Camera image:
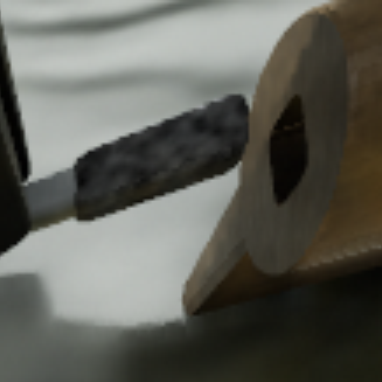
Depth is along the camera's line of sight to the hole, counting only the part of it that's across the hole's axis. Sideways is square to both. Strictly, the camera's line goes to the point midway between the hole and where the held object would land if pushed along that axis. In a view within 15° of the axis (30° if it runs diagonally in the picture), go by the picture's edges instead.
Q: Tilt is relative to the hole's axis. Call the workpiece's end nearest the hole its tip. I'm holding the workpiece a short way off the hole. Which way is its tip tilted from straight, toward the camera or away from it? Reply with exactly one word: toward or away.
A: toward
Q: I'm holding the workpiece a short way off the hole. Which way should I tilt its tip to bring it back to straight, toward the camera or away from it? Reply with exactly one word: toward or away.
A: away
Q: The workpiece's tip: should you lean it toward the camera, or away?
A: away
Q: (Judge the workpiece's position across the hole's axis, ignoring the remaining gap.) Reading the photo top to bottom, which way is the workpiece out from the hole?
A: Toward the top
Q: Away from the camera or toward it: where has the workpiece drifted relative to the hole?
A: Toward it
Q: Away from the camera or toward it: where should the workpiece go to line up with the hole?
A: Away from it
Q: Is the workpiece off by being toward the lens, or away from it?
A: Toward the lens, 2 mm.
